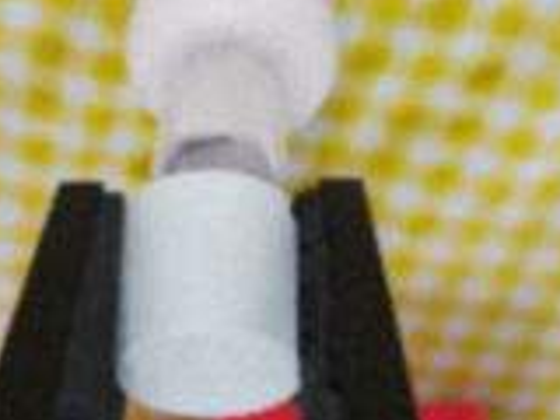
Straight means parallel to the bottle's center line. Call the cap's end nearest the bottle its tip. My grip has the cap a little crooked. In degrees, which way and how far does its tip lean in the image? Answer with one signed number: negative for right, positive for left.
5°
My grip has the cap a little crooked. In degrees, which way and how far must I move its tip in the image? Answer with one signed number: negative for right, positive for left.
-5°
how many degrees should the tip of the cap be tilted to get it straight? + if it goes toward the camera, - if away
-10°
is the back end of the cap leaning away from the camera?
yes
